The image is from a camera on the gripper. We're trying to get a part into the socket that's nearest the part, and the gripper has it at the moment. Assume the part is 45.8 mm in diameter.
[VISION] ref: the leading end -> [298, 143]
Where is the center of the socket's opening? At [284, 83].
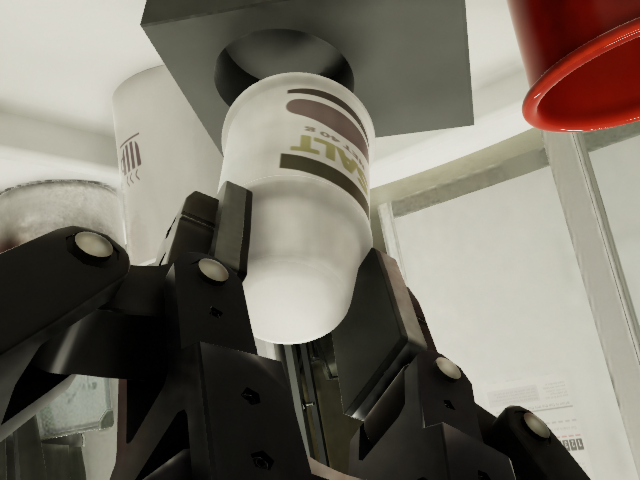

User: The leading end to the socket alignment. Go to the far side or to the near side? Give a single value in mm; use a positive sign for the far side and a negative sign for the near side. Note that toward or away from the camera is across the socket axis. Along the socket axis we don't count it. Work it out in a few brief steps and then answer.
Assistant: Leading end at [298, 143], socket at [284, 83]
Gap along the axis ≈ 33.0 mm
Pushed straight in, it lands at [305, 63]
Its miss has a component of 22.6 px to the near side
Scale that way ≈ 2.16 px/mm
Offset = 22.6 / 2.16 = 10.5 mm
Answer: 10.5

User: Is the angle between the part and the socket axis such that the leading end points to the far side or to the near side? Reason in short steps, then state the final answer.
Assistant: If it were straight, the part would be seen about 52° from end-on
It's seen about 31° from end-on
Its back end leans 52 - 31 = 21° to the near side, so its leading end points to the far side
Answer: Far side

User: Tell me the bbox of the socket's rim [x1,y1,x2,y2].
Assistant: [213, 28, 354, 129]

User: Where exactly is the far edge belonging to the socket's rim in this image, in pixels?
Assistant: [281, 128]

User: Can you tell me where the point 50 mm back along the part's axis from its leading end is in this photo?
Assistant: [289, 250]

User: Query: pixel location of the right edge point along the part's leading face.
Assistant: [374, 150]

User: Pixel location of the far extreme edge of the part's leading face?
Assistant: [292, 204]

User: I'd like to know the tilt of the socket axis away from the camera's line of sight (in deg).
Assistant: 47°

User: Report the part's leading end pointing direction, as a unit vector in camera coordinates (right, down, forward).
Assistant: [0.02, -0.63, 0.77]

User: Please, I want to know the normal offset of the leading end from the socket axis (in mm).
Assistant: 12.2 mm
